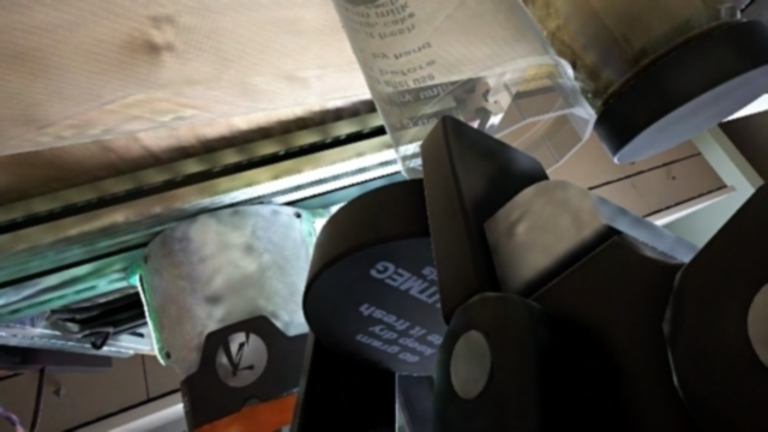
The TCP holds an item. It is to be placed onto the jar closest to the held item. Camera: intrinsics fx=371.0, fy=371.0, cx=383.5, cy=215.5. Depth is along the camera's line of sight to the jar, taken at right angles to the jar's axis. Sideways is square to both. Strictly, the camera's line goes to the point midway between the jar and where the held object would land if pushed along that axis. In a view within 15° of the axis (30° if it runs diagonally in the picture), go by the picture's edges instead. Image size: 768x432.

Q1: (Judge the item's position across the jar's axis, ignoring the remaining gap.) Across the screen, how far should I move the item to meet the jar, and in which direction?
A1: 25 mm to the right

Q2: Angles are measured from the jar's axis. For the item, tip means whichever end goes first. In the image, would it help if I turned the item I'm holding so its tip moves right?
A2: No

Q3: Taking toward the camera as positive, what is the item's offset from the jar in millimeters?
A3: 10 mm

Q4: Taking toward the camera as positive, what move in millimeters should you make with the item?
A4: -10 mm

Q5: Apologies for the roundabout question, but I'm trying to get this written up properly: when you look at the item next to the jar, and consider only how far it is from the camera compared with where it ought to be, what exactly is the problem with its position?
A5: It's too close to the camera

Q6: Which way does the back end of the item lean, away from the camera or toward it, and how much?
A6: Toward the camera, 31.7 degrees.

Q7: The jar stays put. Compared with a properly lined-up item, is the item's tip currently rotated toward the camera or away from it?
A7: The tip is rotated 31.7° away from the camera.

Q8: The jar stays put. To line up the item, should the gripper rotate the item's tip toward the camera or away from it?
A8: Rotate the tip 31.7° toward the camera.
